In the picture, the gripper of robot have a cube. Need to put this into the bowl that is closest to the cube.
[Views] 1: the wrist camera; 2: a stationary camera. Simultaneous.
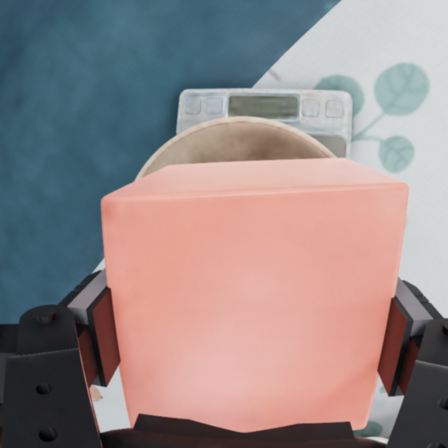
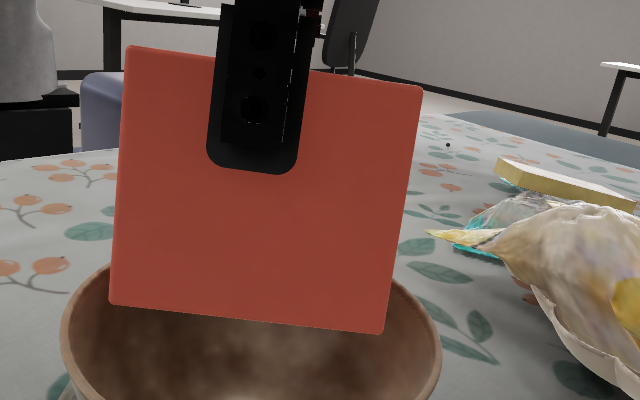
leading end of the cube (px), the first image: [253, 250]
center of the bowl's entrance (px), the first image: [238, 254]
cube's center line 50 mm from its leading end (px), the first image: [250, 307]
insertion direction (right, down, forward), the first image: [0.17, -0.18, 0.97]
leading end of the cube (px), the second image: [250, 276]
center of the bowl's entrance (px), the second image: [259, 311]
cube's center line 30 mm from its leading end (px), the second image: [260, 188]
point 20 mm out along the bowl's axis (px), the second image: [266, 256]
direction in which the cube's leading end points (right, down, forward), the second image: [-0.14, 0.97, 0.18]
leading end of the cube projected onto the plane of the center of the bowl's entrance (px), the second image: [248, 296]
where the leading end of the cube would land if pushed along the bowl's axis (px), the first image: [257, 245]
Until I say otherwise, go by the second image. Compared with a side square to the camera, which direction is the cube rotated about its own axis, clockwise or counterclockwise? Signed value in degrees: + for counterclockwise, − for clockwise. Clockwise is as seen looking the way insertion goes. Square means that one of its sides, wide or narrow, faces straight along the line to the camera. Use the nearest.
-3
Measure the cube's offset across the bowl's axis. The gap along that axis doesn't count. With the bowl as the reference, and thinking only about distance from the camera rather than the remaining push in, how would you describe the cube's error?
Further from the camera than the target
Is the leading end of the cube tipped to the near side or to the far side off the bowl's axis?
near side
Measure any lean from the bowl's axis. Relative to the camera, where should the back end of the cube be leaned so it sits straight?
Toward the camera
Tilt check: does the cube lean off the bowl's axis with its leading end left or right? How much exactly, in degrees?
left, 1°
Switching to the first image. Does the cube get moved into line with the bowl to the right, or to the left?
left
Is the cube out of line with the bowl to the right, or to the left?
right
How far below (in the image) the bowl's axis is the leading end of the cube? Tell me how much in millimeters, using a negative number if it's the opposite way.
-4.5
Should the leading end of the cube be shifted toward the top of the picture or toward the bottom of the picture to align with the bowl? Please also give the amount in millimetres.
down, 4.5 mm
